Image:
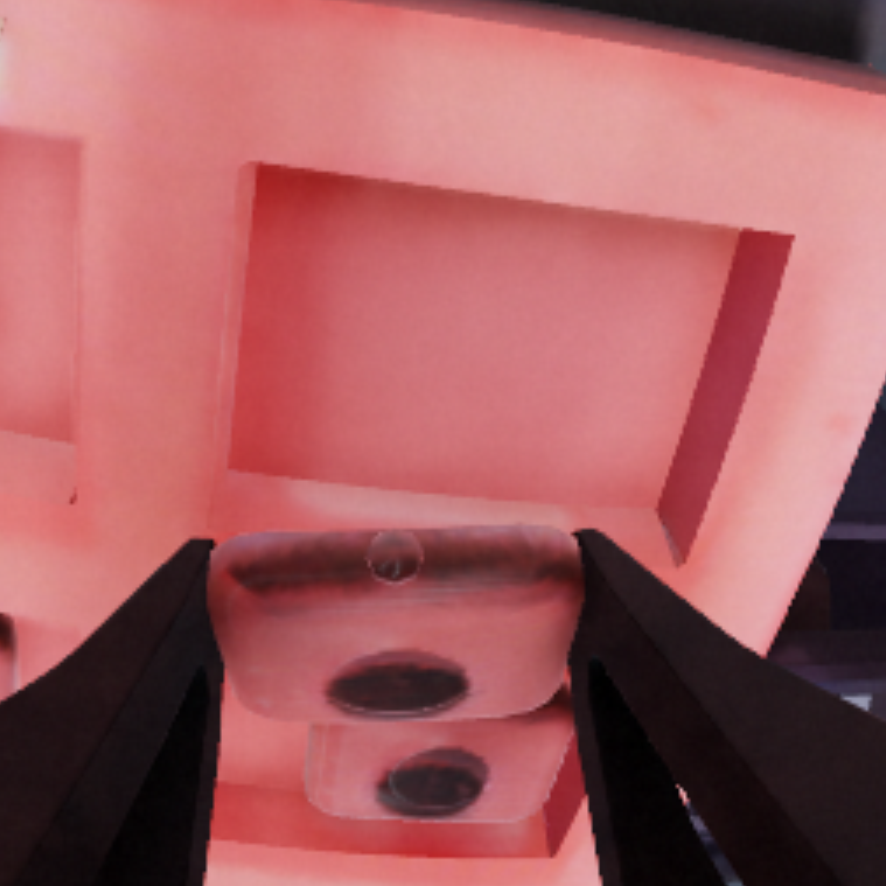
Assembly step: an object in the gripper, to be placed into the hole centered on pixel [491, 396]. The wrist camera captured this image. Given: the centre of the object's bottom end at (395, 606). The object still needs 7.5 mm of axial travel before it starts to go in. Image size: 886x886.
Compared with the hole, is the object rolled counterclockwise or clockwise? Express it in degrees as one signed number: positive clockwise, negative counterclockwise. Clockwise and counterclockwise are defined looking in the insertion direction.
-9.7
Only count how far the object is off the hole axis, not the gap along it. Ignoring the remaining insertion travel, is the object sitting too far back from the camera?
Yes.
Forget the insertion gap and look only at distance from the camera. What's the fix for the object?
Move it toward the camera.
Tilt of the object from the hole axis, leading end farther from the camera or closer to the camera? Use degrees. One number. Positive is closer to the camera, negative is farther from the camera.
15.8
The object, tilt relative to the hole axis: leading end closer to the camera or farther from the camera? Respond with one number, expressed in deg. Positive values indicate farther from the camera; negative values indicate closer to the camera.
-15.8
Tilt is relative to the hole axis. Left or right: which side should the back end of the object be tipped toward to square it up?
Right
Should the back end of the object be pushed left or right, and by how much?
Right, 1.7°
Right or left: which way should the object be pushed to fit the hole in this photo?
It should be pushed to the right.
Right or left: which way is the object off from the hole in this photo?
It's off to the left.
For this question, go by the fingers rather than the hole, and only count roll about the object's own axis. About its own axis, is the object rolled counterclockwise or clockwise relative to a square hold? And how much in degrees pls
0.8 deg counterclockwise
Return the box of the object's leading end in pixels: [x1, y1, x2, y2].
[199, 512, 586, 671]
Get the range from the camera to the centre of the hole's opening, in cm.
11.1 cm
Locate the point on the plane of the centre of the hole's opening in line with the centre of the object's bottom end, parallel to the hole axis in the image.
(393, 566)
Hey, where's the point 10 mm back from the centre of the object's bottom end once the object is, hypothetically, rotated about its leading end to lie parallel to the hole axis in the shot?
(397, 665)
